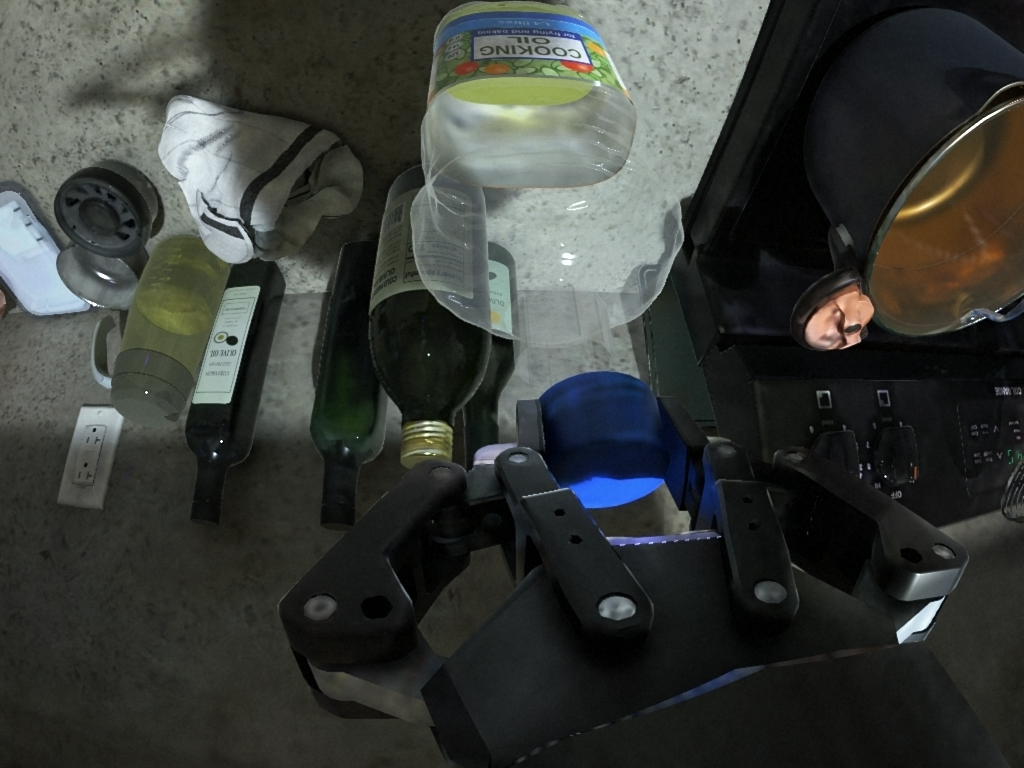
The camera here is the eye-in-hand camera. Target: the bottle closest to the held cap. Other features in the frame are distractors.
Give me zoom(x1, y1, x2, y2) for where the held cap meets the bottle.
zoom(470, 230, 720, 480)
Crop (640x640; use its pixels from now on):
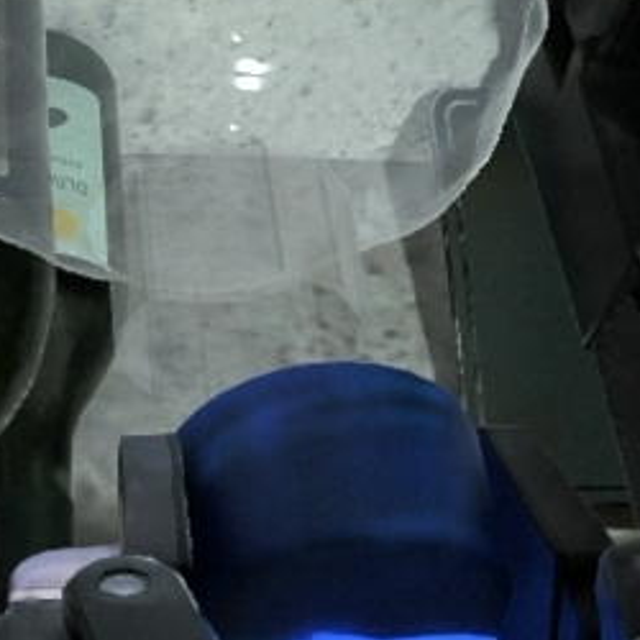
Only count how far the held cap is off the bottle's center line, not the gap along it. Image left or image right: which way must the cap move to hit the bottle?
Image left
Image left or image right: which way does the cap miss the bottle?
Image right
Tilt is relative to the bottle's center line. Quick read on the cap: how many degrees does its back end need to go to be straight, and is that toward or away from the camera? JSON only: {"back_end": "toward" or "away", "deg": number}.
{"back_end": "away", "deg": 11.5}
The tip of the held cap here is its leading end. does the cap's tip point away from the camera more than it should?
yes
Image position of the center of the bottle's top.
(242, 343)
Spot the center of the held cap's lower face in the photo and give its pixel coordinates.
(318, 463)
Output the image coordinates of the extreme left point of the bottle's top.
(113, 360)
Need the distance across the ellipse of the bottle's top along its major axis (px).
257
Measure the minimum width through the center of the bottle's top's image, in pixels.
134
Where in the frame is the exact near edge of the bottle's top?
(230, 270)
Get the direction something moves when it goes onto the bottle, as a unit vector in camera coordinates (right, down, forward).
[-0.05, -0.87, 0.49]
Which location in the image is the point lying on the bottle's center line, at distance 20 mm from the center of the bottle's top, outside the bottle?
(257, 472)
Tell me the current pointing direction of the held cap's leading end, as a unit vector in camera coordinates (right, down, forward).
[-0.02, -0.76, 0.65]
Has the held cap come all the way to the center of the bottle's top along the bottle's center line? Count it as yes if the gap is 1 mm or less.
No
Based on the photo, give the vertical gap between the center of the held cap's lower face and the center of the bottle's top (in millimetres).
19.9
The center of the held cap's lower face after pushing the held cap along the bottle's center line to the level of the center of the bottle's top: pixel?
(300, 335)
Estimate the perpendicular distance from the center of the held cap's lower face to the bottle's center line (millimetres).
8.1
